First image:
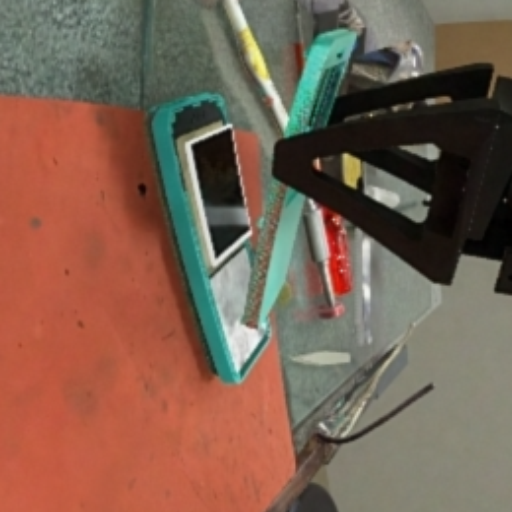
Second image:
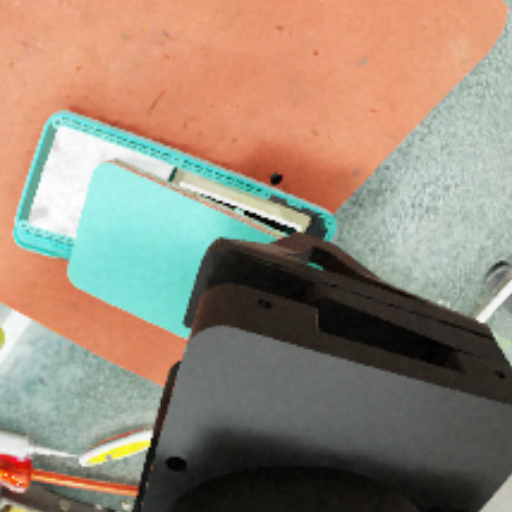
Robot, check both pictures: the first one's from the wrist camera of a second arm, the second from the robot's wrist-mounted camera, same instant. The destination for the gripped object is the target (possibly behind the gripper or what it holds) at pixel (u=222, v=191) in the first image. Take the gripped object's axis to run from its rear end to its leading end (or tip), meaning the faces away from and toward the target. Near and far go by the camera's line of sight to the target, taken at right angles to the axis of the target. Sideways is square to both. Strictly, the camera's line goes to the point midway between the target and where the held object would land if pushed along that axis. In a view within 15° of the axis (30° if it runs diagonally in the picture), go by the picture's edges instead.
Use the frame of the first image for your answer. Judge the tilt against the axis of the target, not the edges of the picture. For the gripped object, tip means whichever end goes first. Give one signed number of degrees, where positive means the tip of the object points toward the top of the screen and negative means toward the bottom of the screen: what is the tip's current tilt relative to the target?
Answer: 23

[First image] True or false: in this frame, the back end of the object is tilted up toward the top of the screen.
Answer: False

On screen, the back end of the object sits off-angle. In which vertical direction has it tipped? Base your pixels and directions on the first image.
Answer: Down

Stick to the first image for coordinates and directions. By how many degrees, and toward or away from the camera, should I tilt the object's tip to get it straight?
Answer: 11 degrees, away from the camera.

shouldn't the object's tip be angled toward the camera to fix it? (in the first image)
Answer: no

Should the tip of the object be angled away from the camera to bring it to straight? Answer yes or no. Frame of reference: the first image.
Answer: yes
